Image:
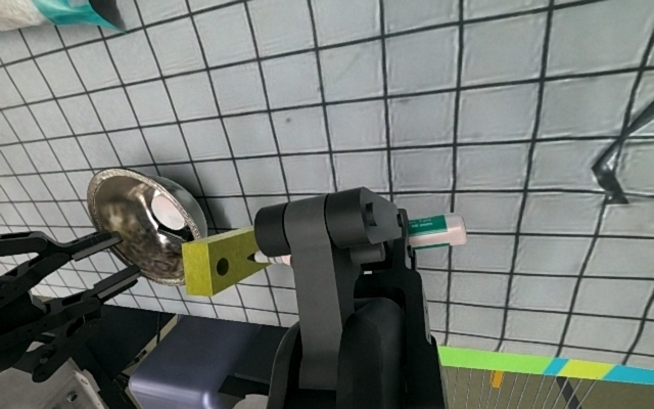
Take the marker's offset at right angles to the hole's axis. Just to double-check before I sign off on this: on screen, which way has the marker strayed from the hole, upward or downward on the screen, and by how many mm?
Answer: Upward, 6.0 mm

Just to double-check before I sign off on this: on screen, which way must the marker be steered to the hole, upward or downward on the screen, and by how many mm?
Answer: Downward, 6.0 mm

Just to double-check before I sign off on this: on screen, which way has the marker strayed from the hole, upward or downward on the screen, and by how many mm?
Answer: Upward, 6.0 mm

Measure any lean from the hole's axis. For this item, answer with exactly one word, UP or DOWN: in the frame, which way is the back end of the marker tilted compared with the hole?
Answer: UP

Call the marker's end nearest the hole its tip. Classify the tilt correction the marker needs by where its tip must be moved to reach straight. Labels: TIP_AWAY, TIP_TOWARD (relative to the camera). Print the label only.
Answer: TIP_TOWARD

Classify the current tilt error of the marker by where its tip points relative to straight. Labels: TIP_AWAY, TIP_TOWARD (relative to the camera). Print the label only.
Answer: TIP_AWAY

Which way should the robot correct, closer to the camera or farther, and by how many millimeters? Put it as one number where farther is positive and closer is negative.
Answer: +6.2 mm

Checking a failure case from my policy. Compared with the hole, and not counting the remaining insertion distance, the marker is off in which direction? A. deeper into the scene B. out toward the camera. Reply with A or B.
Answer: B
